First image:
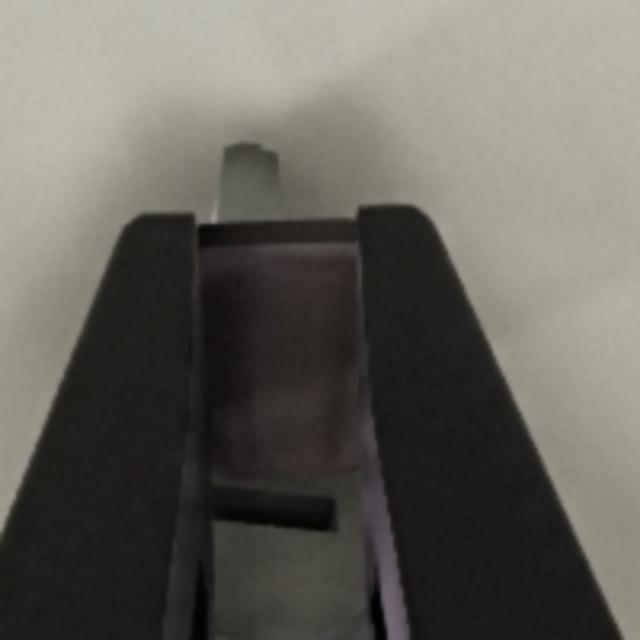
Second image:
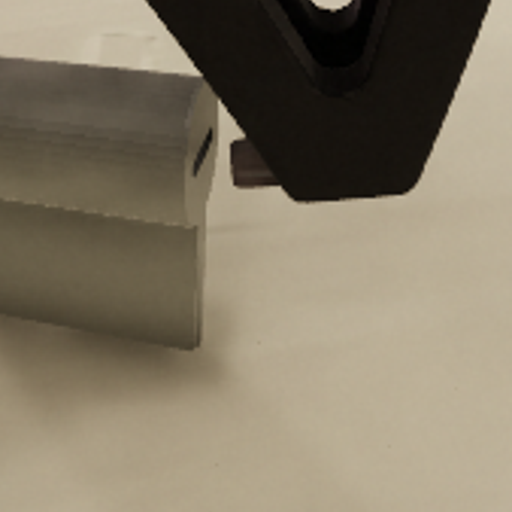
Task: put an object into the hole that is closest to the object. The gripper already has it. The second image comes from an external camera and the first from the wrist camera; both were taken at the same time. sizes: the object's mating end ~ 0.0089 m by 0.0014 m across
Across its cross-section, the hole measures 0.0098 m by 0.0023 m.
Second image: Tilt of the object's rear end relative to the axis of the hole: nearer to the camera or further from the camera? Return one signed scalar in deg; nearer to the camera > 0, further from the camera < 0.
-5
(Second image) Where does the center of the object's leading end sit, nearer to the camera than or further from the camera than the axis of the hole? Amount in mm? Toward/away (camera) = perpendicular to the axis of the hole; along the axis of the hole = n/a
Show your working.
The second image: leading end at (229, 163), hole at (202, 152)
The first image: leading end at (289, 467), hole at (247, 505)
Let g be the gap along the axis, d the offset away from the second image's camera, and s the offset downward in the second image
s ≈ 0.8 mm
In the second image it looks 3.3 mm out along the axis: 0.98 g + 0.21 d = 3.3
In the first image it looks 1.7 mm across the axis (right is positive): -0.92 d + 0.39 s = 1.7
Solving: g = 3.7 mm, d = -1.5 mm
Final answer: Nearer, 1.5 mm
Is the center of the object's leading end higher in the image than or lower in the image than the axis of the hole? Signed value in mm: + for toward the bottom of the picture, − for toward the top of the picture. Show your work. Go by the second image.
Leading end at (229, 163), hole at (202, 152)
Gap along the axis ≈ 3.7 mm
Pushed straight in, it lands at (199, 159)
Its miss has a component of 7.4 px toward the bottom of the picture
Scale that way ≈ 8.78 px/mm
Offset = 7.4 / 8.78 = 0.8 mm
Final answer: +0.8
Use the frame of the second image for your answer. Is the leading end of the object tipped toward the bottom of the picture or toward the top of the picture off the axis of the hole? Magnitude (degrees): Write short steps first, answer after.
Leading end at (229, 163)
10 mm back along its center line: (315, 156)
If it were straight, that would be at (314, 175)
The difference has a component of 18.9 px toward the top of the picture
At about 9.08 px/mm, that's 18.9 / 9.08 = 2.1 mm
Its rear end leans asin(2.1 / 10) = 12° that way, so its leading end points toward the bottom of the picture
Final answer: Down, 12 degrees
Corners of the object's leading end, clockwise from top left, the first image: (209, 457), (368, 454), (369, 477), (209, 480)
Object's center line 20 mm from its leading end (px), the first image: (270, 235)
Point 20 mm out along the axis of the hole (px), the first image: (303, 246)
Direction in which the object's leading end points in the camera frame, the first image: [0.08, 0.71, 0.70]
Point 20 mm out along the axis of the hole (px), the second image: (370, 175)
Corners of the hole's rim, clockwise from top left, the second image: (212, 122), (212, 139), (192, 183), (192, 166)
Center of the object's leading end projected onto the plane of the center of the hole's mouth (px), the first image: (278, 510)
